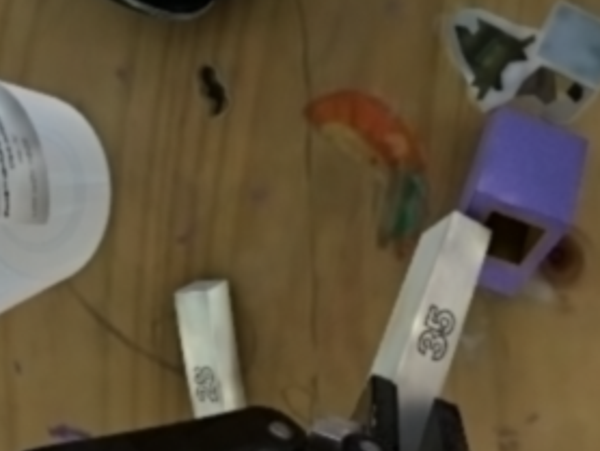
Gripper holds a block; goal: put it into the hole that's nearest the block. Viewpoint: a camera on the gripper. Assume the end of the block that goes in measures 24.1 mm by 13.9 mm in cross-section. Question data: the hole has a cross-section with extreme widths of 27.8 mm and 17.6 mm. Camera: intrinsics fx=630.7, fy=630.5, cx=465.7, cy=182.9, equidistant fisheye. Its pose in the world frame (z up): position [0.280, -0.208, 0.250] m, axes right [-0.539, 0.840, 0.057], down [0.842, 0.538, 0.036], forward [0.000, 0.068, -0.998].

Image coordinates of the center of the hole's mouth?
(506, 239)
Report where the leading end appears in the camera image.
(456, 232)
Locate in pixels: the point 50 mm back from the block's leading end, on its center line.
(404, 379)
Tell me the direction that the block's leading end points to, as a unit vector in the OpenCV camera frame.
[0.28, -0.80, 0.53]
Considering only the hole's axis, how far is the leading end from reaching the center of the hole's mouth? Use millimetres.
3 mm
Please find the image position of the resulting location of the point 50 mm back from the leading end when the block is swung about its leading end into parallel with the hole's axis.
(407, 379)
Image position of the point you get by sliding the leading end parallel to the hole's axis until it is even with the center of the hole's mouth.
(458, 224)
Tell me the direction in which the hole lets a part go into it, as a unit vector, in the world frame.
[-0.82, -0.17, -0.55]
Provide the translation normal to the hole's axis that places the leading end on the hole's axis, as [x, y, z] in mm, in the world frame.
[-4.1, 15.4, 1.2]
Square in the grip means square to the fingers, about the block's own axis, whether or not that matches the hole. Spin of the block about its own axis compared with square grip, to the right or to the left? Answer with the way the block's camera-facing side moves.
right
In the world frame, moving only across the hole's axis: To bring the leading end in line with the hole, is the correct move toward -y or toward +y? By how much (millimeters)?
+y, 15 mm
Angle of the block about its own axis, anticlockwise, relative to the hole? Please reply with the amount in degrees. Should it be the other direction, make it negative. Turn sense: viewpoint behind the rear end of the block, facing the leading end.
-16
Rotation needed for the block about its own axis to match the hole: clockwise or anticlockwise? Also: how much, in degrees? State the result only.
anticlockwise, 16°
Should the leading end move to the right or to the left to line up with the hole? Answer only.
right
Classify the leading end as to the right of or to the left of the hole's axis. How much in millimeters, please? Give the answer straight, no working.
left, 16 mm
